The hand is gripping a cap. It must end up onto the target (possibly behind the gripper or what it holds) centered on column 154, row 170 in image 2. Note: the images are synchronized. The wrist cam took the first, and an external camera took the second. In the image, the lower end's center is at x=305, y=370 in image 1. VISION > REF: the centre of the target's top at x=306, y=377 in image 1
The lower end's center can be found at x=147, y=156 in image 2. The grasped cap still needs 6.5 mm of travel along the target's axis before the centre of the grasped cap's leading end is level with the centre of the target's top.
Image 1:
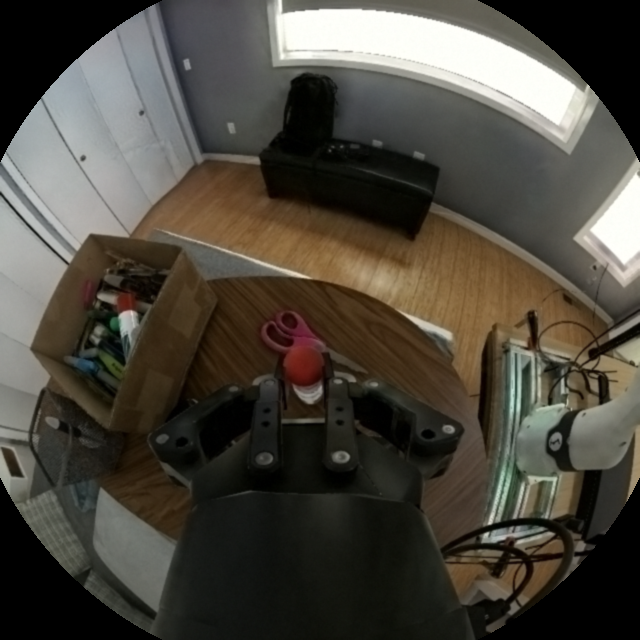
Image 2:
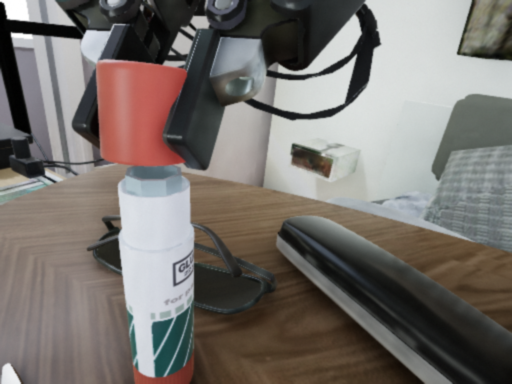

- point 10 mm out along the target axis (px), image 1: x=306, y=375

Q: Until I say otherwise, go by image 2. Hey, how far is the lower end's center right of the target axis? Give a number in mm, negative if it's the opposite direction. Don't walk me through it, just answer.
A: -2

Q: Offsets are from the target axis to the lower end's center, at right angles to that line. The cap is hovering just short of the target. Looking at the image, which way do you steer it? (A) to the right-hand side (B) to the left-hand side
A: A
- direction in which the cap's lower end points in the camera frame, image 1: [-0.03, 0.31, 0.95]
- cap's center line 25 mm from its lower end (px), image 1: x=304, y=365
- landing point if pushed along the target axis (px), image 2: x=149, y=175

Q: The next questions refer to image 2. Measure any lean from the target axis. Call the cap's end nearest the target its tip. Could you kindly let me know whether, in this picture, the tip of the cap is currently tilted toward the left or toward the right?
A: The tip is tilted toward the left.

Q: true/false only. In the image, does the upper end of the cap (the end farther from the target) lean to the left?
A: false

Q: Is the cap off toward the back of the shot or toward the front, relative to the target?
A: Toward the front

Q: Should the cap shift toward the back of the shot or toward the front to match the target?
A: Toward the back
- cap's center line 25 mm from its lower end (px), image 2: x=146, y=71
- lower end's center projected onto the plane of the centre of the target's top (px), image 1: x=305, y=371

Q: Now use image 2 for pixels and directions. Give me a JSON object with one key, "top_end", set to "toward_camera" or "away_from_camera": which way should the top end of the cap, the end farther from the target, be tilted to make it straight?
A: {"top_end": "toward_camera"}

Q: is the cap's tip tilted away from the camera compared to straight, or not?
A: no

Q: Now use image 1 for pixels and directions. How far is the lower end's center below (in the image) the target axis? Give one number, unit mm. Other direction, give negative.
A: -5
